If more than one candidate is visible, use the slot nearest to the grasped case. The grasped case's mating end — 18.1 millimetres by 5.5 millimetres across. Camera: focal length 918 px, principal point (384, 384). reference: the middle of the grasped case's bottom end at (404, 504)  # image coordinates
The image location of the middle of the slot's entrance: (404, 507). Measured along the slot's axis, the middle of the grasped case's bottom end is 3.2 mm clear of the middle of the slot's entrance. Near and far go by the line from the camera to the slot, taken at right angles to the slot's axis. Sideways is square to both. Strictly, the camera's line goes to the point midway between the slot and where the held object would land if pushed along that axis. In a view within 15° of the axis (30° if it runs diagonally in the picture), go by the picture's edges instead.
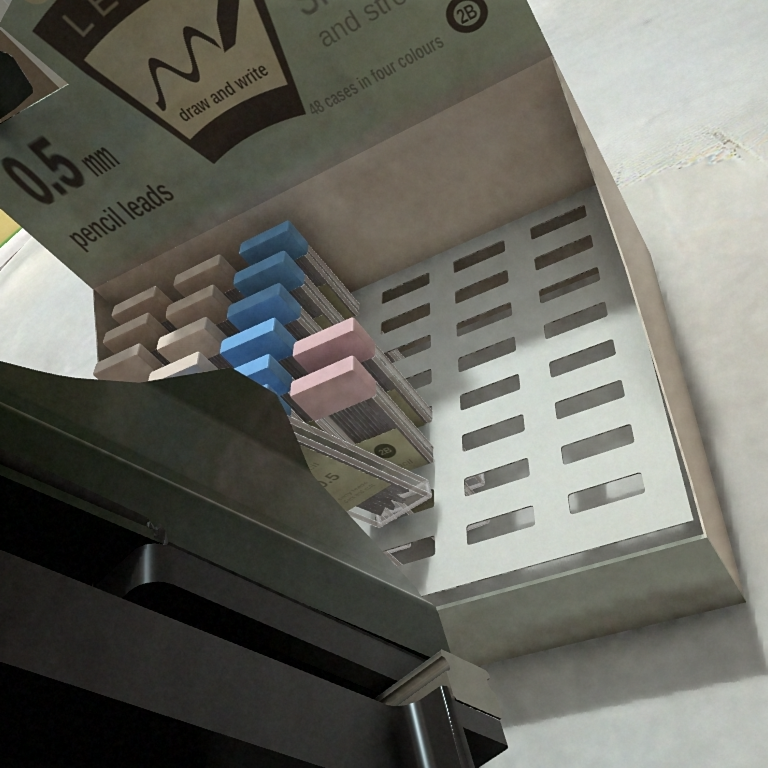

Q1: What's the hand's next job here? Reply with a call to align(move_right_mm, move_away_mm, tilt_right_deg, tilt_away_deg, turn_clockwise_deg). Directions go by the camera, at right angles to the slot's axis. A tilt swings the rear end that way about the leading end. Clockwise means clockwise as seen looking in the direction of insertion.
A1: align(-0.5, 2.4, 15, 5, 6)
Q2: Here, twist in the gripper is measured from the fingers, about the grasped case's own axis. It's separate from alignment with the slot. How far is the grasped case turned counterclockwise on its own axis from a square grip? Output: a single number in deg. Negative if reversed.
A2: -9
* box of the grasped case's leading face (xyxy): [375, 478, 434, 529]
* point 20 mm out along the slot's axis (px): (363, 465)
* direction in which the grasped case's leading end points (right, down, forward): [0.64, 0.35, 0.68]
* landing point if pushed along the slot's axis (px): (410, 510)
